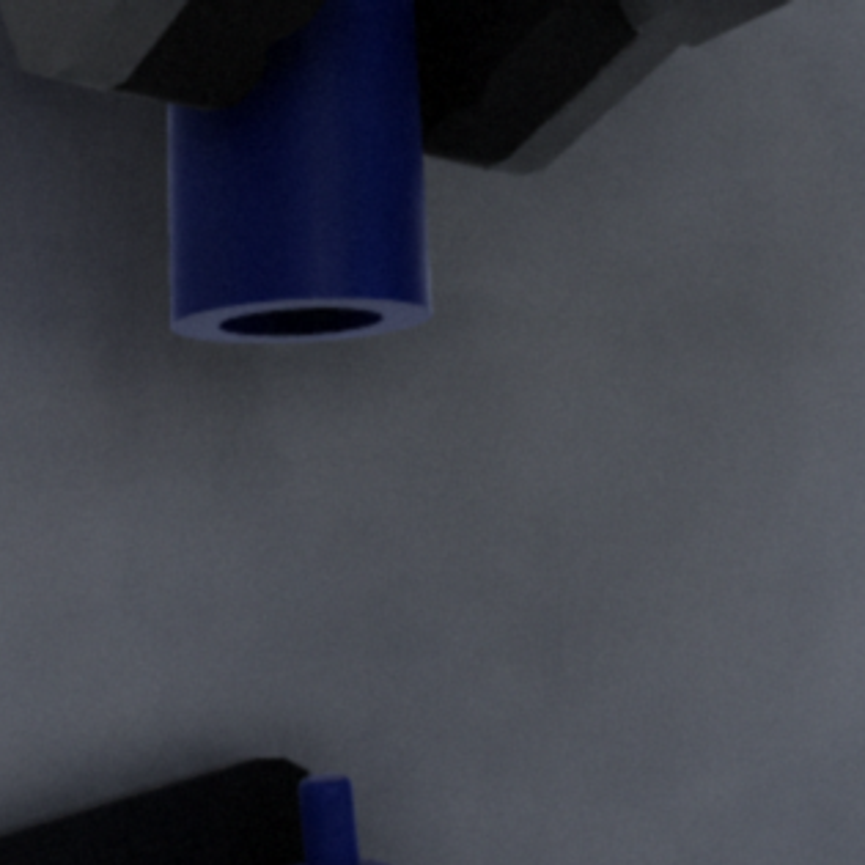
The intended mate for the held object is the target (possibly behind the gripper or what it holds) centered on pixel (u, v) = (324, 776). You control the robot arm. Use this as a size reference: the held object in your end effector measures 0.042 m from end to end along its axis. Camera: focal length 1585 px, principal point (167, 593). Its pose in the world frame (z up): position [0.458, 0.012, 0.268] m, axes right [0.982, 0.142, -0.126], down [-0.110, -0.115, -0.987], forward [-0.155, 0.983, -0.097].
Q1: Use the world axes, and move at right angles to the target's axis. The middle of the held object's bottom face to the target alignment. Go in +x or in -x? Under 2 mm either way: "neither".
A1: -x

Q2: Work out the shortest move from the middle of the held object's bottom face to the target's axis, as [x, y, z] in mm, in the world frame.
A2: [-2.8, 8.0, 0.0]

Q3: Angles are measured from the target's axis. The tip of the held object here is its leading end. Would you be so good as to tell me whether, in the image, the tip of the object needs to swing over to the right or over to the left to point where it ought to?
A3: It needs to swing 5° over to the right.

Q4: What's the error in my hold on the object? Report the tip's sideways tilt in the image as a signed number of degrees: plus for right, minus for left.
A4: -5°

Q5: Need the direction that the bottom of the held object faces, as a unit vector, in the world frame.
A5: [-0.07, -0.11, -0.99]

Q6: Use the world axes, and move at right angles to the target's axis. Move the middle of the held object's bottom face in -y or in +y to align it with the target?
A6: +y

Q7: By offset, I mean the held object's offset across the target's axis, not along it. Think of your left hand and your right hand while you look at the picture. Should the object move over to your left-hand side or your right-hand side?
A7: It should move over to the left-hand side.

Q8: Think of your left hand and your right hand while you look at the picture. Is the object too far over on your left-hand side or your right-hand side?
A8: It's too far over on the right-hand side.

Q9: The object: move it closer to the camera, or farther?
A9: Farther

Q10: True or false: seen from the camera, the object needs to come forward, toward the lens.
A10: False

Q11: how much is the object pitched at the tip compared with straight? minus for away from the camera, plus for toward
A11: +6°

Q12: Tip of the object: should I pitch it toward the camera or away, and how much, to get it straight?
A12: Away, 6°

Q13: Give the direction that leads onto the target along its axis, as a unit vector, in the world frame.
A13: [0.00, 0.00, -1.00]
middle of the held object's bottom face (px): (300, 322)
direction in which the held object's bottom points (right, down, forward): [0.04, 1.00, 0.00]
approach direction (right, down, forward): [0.13, 0.99, 0.10]

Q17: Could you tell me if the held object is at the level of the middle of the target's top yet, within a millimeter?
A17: no
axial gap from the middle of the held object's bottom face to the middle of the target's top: 35.4 mm
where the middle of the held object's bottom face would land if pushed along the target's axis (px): (356, 797)
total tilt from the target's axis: 7 degrees
